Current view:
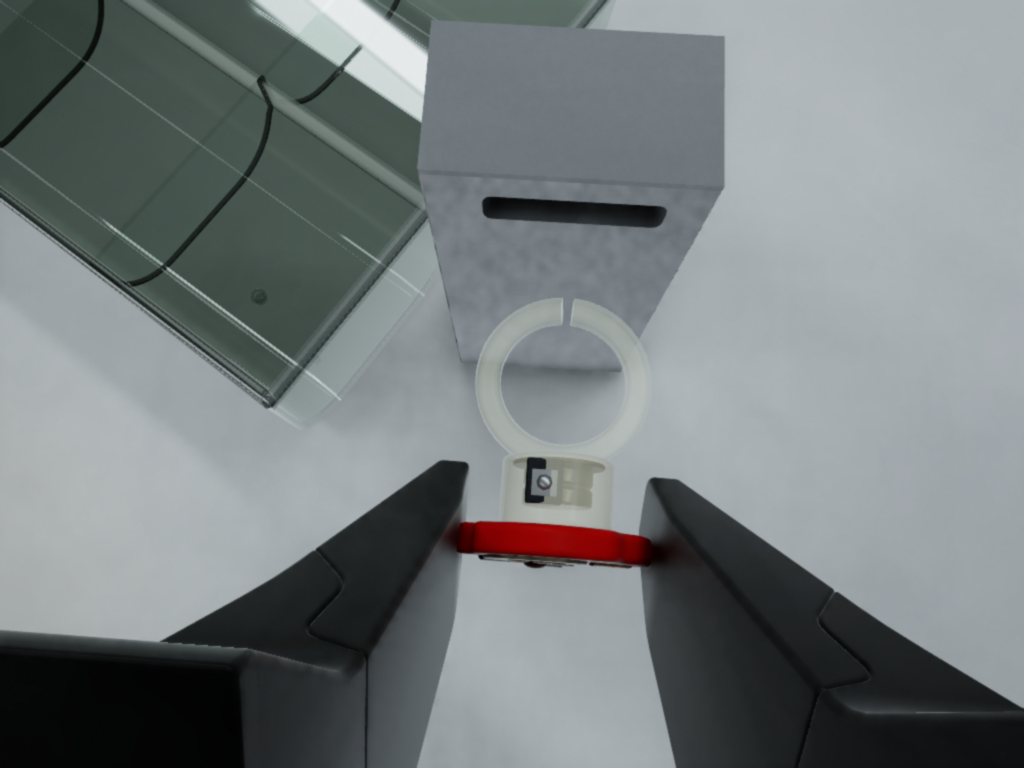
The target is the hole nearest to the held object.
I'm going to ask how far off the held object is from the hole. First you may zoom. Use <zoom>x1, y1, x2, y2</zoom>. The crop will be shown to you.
<zoom>240, 40, 850, 650</zoom>
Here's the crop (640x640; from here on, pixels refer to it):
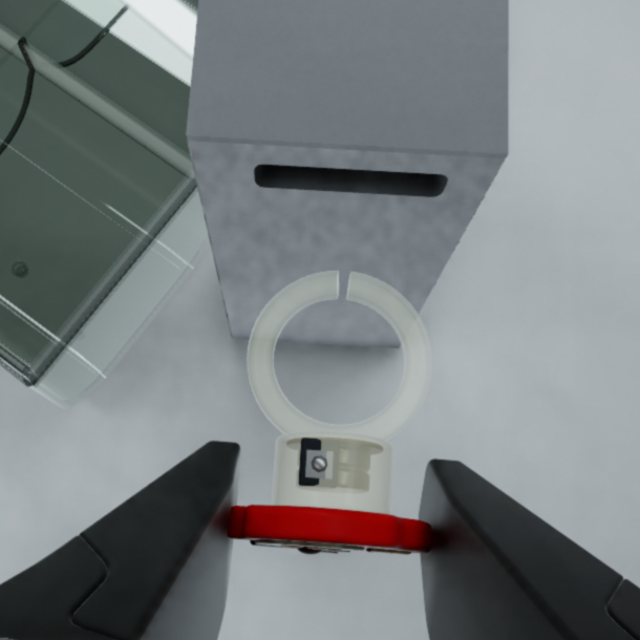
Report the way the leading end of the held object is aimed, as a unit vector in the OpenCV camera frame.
[0.07, -0.97, 0.23]
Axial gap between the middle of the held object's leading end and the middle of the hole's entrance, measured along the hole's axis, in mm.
15 mm
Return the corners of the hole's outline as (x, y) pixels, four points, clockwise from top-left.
x=253, y=163, x=450, y=175, x=440, y=197, x=255, y=186
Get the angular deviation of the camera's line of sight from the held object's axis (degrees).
71°
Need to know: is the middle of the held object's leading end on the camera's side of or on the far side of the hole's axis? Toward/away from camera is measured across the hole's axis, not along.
Camera's side
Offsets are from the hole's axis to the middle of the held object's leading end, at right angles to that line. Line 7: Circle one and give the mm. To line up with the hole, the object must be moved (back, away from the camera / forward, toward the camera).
Back, away from the camera, 5 mm
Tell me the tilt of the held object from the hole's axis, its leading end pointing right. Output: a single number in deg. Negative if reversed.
0
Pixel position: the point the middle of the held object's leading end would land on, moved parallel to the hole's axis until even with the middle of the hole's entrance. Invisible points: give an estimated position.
x=349, y=163
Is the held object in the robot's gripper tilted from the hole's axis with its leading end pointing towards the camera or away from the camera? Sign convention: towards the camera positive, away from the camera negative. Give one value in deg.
0
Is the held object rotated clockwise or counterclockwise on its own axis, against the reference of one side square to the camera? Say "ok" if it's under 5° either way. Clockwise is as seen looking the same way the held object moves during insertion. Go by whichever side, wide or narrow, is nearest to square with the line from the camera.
ok
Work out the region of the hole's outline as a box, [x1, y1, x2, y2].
[253, 163, 450, 197]
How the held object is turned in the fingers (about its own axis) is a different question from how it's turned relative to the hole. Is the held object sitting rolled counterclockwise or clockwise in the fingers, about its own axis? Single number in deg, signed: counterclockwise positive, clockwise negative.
+1
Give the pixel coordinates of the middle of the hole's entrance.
x=349, y=181
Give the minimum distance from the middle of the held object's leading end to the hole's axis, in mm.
5 mm
